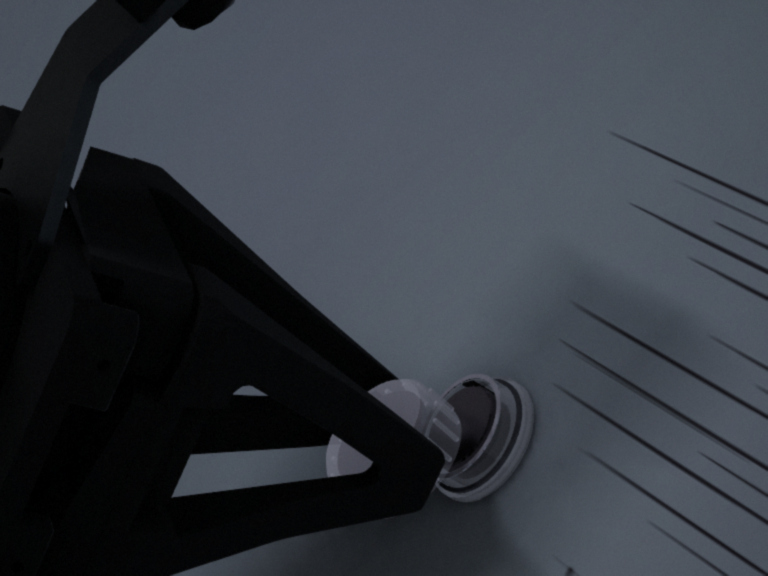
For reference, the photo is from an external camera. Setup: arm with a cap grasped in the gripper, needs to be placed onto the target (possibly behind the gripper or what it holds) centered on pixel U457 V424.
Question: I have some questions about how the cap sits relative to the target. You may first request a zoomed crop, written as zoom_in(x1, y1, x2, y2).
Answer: zoom_in(190, 256, 510, 576)
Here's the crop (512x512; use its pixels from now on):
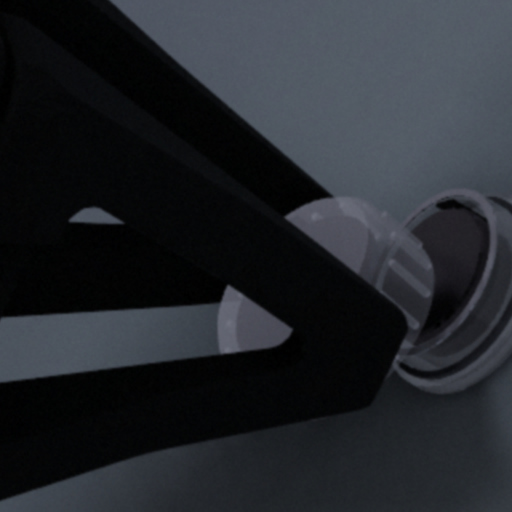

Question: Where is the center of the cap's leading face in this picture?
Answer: (350, 328)

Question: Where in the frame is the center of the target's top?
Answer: (427, 269)

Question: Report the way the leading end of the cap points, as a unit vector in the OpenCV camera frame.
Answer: [0.64, 0.58, 0.50]

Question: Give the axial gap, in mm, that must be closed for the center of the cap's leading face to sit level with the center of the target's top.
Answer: 3.7 mm

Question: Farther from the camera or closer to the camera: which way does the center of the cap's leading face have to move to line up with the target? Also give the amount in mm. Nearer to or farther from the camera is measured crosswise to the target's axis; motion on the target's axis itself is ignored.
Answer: closer, 3.9 mm

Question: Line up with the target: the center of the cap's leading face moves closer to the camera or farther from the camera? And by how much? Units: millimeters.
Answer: closer, 3.9 mm

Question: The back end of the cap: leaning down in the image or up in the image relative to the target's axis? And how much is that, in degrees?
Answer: up, 9.2°
